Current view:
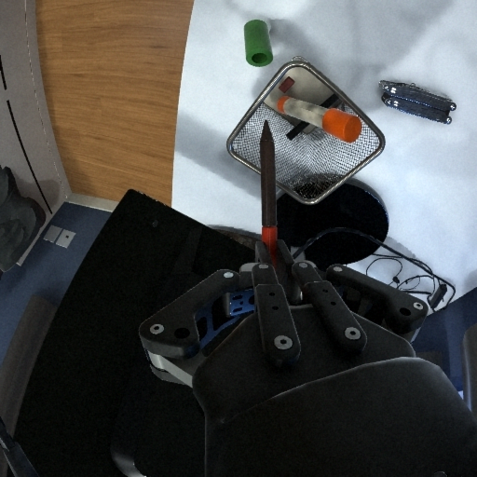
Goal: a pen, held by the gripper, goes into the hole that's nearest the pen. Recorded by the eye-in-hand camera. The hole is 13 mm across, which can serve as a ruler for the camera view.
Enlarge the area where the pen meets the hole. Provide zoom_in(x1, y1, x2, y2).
zoom_in(170, 20, 330, 180)
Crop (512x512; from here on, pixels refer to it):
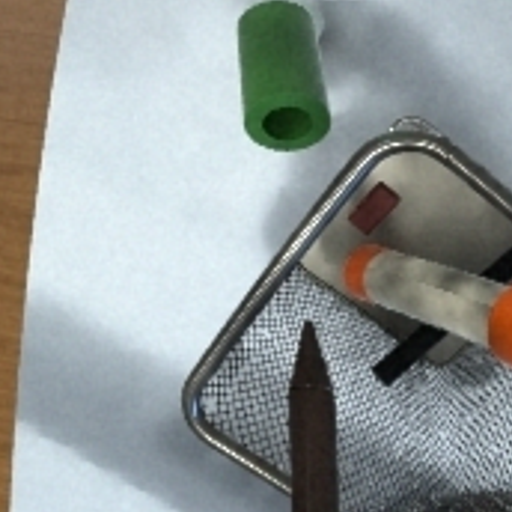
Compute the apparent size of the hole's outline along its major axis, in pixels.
51
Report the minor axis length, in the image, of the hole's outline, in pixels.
34
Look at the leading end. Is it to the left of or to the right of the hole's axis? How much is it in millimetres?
0.2 mm right
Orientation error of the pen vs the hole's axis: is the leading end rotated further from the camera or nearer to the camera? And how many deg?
12° nearer
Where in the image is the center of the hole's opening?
(287, 123)
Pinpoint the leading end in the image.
(308, 321)
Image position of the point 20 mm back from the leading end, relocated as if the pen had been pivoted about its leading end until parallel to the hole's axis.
(314, 401)
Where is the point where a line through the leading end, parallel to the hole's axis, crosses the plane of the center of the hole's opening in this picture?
(288, 127)
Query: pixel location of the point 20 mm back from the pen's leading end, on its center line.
(312, 408)
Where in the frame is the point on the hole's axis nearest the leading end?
(307, 318)
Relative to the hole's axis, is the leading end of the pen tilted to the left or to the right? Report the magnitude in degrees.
2° right
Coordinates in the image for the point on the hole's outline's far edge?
(289, 140)
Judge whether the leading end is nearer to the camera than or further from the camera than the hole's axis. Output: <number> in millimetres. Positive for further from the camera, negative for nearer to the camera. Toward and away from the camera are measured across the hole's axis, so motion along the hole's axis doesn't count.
1.3
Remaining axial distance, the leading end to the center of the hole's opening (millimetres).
62.7 mm
